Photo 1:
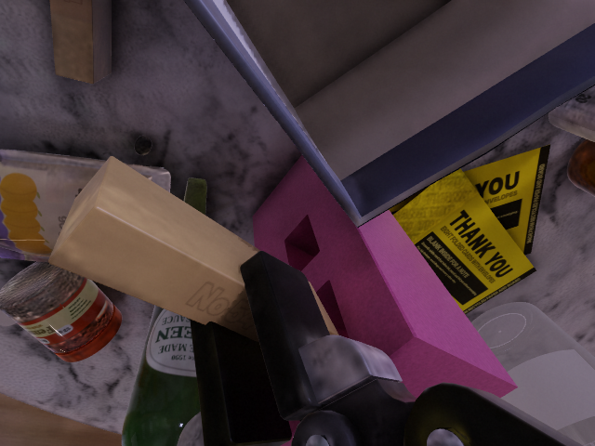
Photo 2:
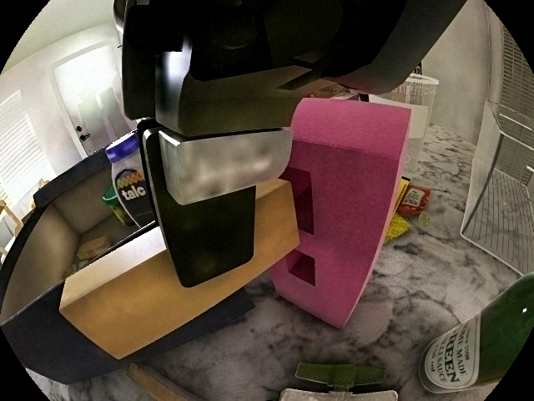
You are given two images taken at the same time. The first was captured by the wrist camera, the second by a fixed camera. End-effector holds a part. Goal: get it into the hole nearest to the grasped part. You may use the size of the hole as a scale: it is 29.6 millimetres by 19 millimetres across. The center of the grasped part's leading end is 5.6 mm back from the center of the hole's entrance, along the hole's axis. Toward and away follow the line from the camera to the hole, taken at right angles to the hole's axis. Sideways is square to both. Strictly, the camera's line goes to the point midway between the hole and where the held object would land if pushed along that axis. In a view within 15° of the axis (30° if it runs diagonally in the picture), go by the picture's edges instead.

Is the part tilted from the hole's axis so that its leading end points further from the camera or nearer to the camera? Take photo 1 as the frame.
Further
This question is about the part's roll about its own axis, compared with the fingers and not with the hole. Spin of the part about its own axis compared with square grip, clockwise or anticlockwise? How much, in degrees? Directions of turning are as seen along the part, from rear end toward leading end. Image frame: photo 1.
9° anticlockwise
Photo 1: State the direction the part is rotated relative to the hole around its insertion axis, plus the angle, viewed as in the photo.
counterclockwise, 8°
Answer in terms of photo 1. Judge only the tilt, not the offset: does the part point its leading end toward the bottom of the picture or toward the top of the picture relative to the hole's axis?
Down
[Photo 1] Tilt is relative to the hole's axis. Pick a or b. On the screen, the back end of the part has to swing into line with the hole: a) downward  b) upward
a
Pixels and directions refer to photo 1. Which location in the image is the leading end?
(308, 320)
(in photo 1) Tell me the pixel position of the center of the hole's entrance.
(321, 325)
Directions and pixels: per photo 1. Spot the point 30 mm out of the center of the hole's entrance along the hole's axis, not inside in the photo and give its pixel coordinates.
(248, 294)
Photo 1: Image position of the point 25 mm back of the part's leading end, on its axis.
(256, 293)
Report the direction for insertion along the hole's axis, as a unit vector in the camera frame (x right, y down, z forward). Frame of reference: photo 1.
[0.77, 0.45, 0.44]
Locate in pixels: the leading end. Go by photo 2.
(282, 209)
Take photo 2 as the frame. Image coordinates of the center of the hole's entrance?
(290, 200)
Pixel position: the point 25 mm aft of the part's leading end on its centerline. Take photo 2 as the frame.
(222, 246)
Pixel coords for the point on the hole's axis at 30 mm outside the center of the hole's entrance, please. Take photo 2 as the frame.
(234, 257)
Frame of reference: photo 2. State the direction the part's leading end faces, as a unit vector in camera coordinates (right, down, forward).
[0.76, -0.43, 0.49]
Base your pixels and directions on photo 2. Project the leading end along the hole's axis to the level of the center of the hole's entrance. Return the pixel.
(290, 200)
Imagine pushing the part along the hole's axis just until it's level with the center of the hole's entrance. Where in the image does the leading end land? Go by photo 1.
(321, 325)
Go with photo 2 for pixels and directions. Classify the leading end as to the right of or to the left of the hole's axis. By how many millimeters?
0.1 mm right
